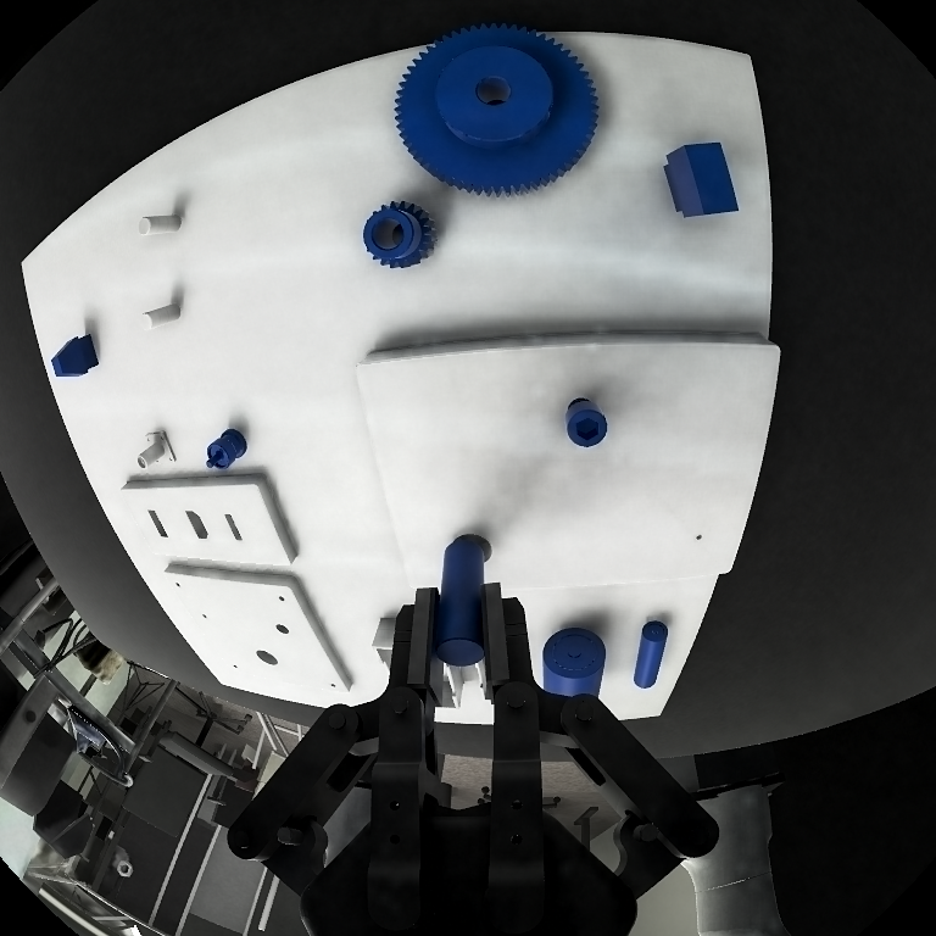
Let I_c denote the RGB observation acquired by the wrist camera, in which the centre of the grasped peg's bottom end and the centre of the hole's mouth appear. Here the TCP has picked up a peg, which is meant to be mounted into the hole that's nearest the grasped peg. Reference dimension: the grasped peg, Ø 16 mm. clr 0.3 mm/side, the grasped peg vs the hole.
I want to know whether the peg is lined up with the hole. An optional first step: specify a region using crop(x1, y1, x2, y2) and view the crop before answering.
crop(370, 460, 570, 660)
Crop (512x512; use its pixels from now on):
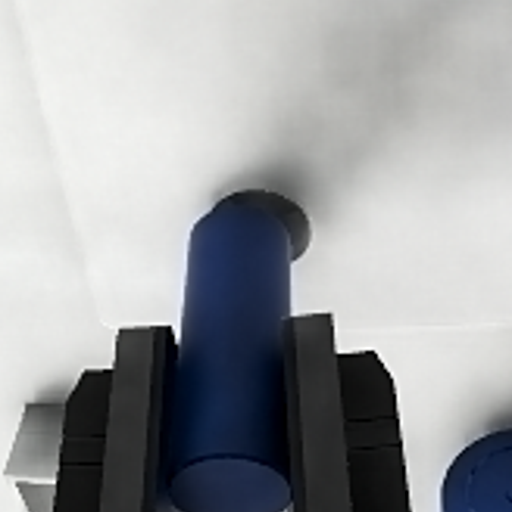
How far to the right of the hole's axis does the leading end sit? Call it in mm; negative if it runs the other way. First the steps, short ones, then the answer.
Leading end at (239, 242), hole at (259, 231)
Gap along the axis ≈ 3.9 mm
Pushed straight in, it lands at (242, 226)
Its miss has a component of 17.0 px left
Scale that way ≈ 6.23 px/mm
Offset = 17.0 / 6.23 = 2.7 mm
Answer: -2.7
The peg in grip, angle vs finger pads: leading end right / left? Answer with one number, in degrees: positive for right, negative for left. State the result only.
1
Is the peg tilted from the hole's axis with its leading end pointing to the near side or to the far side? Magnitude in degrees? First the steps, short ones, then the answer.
Leading end at (239, 242)
30 mm back along its center line: (234, 383)
If it were straight, that would be at (214, 384)
The difference has a component of 3.3 px to the near side
At about 4.63 px/mm, that's 3.3 / 4.63 = 0.7 mm
Its rear end leans asin(0.7 / 30) = 1° that way, so its leading end points to the far side
Answer: 1° to the far side
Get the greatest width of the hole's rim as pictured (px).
104
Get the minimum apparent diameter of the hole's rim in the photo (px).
77
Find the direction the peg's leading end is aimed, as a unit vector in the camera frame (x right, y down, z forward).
[0.02, -0.48, 0.87]
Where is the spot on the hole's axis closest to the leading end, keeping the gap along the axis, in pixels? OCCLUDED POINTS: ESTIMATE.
(256, 247)
